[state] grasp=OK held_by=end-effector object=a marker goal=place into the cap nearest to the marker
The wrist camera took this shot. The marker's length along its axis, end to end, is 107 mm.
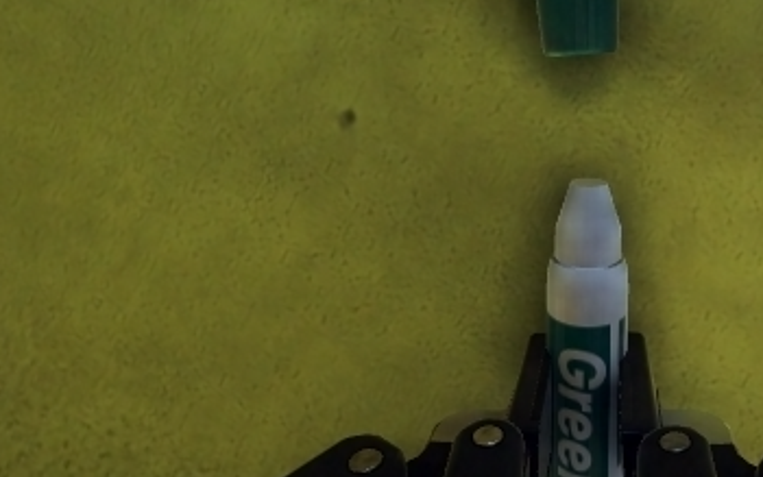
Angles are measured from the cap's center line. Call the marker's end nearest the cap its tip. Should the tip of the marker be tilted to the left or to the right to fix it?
The tip should be tilted to the left.
